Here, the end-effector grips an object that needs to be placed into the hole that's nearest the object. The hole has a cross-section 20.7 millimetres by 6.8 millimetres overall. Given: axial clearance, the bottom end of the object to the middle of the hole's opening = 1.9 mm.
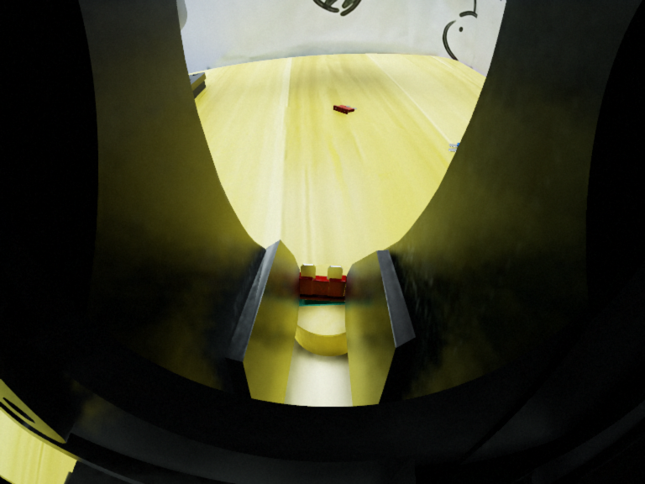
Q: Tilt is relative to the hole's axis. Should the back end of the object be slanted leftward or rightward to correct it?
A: It should be slanted leftward.

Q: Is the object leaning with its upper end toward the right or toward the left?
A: Its upper end is leaning toward the right.

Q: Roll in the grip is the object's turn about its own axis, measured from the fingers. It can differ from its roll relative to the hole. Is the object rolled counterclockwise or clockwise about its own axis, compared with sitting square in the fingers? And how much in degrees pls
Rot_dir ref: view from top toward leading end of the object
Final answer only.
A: clockwise, 1 degree

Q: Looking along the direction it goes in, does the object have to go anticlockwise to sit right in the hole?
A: Yes

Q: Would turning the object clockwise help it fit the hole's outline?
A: No.
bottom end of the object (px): [320, 294]
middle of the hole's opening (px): [328, 296]
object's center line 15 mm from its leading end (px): [321, 272]
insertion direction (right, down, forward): [0.05, 0.70, 0.71]
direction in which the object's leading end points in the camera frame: [-0.04, 0.65, 0.76]
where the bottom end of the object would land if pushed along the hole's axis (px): [320, 297]
